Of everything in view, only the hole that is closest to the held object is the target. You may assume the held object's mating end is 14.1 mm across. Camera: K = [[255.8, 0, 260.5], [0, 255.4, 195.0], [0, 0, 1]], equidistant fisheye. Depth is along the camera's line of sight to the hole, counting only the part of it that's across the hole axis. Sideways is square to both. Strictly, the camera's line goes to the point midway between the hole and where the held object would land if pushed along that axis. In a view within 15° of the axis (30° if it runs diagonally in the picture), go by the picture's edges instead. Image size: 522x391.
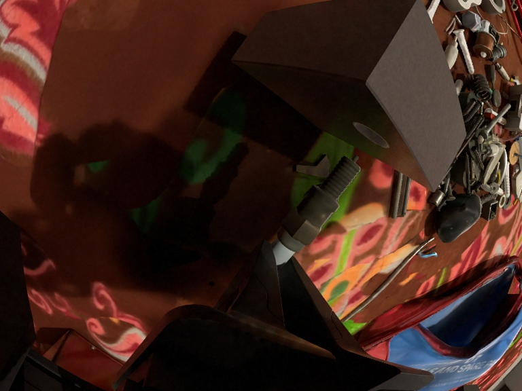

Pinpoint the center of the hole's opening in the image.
[371, 135]

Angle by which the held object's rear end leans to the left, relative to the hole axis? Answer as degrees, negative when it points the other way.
3

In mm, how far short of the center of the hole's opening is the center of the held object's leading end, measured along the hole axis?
9.4 mm

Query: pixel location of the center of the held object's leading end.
[357, 155]

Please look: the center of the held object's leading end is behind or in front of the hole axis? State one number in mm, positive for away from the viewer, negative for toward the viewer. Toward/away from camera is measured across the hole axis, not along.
4.5

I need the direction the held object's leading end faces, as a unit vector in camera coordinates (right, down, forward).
[0.58, -0.78, -0.22]

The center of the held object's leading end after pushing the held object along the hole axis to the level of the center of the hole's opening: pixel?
[369, 137]

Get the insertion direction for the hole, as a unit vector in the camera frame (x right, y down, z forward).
[0.54, -0.81, -0.21]

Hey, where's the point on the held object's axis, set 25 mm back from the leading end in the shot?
[319, 204]

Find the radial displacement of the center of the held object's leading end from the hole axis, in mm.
4.5
